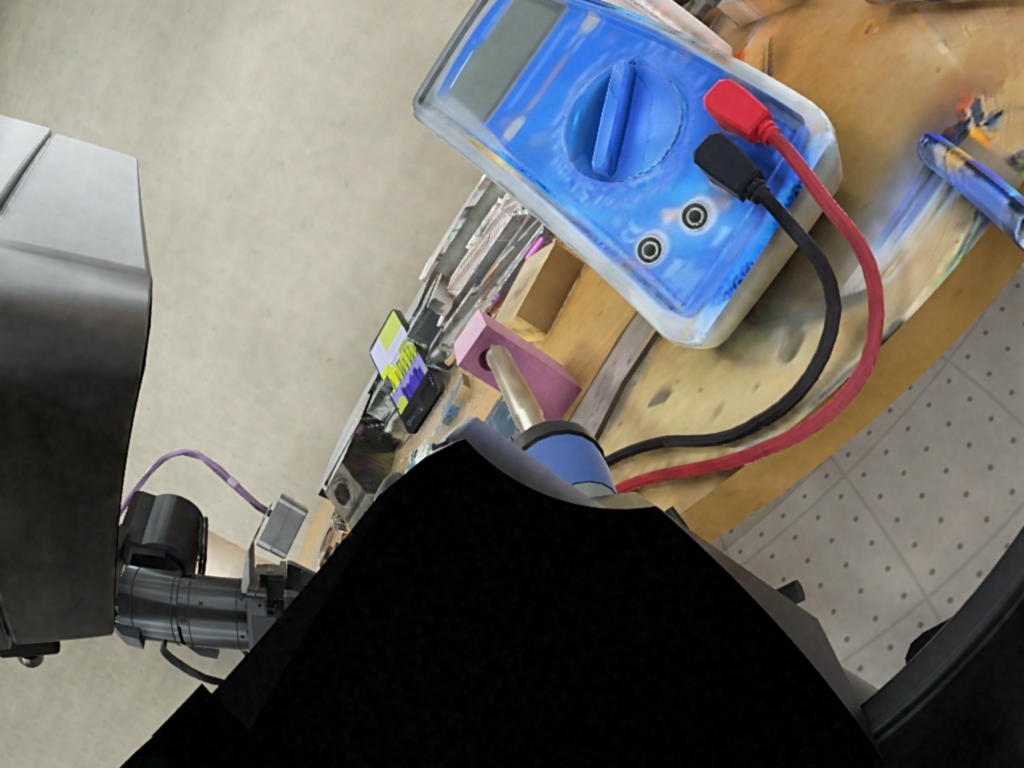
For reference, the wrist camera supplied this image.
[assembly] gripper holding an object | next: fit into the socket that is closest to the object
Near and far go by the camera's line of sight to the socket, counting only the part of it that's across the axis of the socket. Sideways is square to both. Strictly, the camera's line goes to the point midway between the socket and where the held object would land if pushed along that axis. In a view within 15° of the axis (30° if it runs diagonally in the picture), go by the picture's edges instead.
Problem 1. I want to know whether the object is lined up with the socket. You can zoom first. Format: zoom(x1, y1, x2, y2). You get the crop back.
zoom(440, 300, 540, 400)
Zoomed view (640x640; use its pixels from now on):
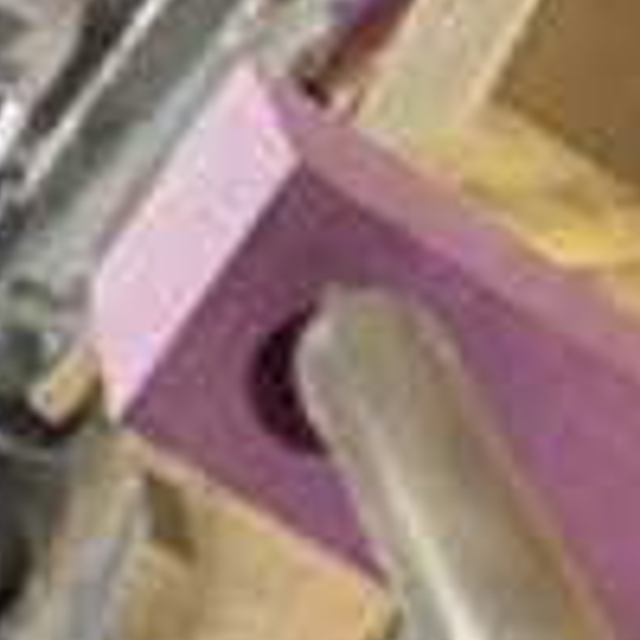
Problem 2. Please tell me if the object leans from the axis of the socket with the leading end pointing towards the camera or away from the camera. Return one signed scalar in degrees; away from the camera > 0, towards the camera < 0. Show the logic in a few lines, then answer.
Leading end at (331,284)
50 mm back along its center line: (471,562)
If it were straight, that would be at (436,518)
The difference has a component of 54.5 px away from the camera
At about 16.78 px/mm, that's 54.5 / 16.78 = 3.2 mm
Its tail end leans asin(3.2 / 50) = 4° that way, so its leading end points towards the camera
Final answer: -4
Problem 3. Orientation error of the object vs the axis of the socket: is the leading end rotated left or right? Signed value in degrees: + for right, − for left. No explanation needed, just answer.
-1
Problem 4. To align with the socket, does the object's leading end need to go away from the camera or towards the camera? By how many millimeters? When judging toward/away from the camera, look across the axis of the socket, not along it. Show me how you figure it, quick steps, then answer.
Leading end at (331,284), socket at (323,381)
Gap along the axis ≈ 2.5 mm
Pushed straight in, it lands at (327,275)
Its miss has a component of 95.9 px towards the camera
Scale that way ≈ 13.32 px/mm
Offset = 95.9 / 13.32 = 7.2 mm
Final answer: Away, 7.2 mm
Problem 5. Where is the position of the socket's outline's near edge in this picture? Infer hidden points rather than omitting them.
(294,312)
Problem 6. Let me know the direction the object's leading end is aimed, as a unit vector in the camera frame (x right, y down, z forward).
[-0.19, -0.38, 0.90]
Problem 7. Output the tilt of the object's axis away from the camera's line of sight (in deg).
20°
